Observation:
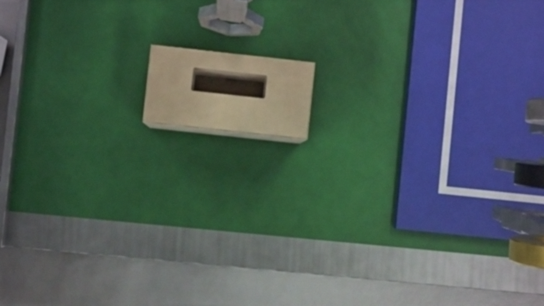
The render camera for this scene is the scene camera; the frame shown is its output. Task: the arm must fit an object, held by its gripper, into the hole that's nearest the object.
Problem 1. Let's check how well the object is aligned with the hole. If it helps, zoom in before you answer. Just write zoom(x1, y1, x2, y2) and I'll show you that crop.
zoom(150, 0, 290, 140)
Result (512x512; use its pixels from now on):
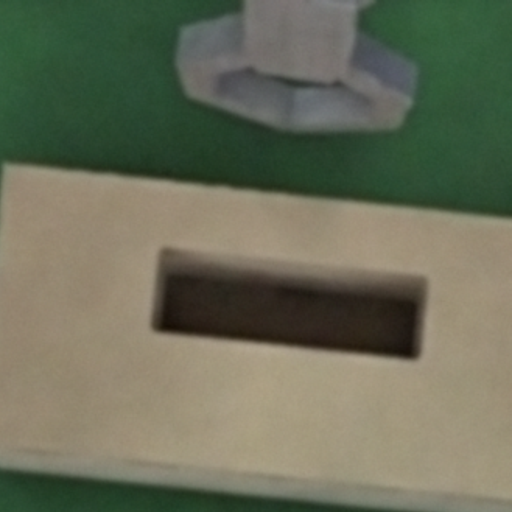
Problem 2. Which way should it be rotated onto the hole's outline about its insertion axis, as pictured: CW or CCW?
CCW
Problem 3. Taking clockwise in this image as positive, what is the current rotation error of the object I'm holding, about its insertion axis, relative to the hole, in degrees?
+2.7°
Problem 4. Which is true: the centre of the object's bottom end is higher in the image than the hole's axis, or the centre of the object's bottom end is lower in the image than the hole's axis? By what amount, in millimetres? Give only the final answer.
Higher, 18.8 mm
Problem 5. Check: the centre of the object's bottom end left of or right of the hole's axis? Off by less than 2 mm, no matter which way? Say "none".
none
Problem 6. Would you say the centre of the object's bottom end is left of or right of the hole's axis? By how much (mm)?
Right, 0.2 mm
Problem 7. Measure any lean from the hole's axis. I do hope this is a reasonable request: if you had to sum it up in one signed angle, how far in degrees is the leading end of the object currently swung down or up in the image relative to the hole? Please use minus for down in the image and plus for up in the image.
-6.4°
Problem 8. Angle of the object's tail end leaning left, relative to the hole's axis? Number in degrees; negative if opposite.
-1.0
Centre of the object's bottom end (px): (292, 113)
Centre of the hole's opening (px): (290, 303)
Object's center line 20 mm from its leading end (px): (298, 51)
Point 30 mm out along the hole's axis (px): (292, 264)
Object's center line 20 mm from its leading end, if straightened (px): (294, 74)
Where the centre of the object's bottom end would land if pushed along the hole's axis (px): (292, 117)
